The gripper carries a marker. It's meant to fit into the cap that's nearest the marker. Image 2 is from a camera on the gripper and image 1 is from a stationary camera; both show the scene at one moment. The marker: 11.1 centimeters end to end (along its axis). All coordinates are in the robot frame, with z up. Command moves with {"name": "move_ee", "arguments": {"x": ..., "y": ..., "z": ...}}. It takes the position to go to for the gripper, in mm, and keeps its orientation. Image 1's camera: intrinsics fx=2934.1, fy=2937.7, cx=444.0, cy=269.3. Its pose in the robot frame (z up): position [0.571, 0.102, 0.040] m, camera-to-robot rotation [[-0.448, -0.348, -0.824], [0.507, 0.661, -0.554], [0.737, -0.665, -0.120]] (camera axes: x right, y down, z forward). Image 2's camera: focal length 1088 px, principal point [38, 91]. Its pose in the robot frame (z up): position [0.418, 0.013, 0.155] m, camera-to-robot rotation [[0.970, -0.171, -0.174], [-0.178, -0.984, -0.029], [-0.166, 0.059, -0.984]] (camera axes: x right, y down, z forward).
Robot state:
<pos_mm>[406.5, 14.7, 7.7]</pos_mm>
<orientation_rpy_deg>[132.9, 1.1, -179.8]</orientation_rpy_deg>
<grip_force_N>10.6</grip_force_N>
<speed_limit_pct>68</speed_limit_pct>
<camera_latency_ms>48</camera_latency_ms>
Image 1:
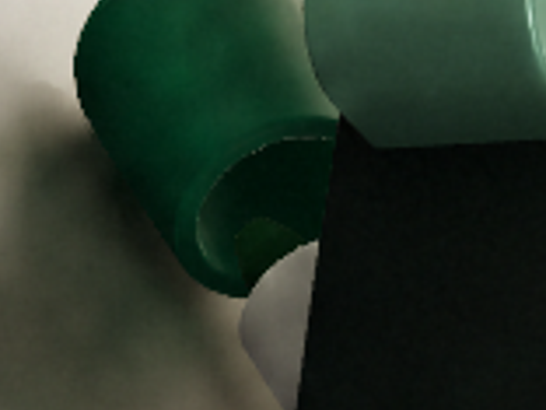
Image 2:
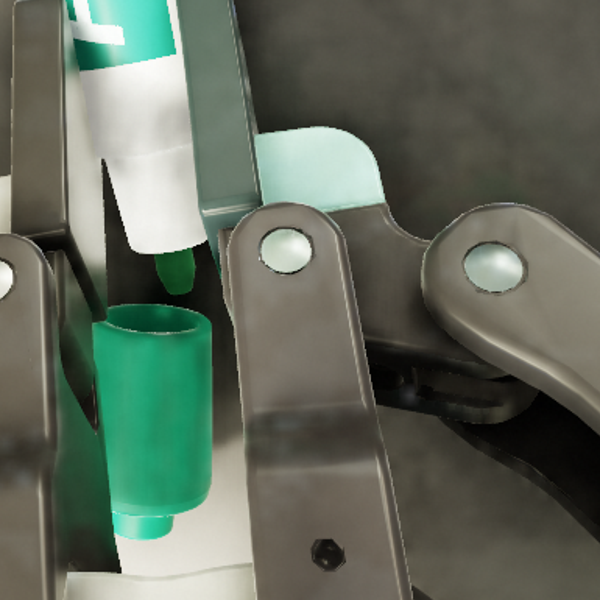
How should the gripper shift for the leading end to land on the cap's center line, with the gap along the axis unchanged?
{"name": "move_ee", "arguments": {"x": 403.1, "y": 15.5, "z": 9.8}}
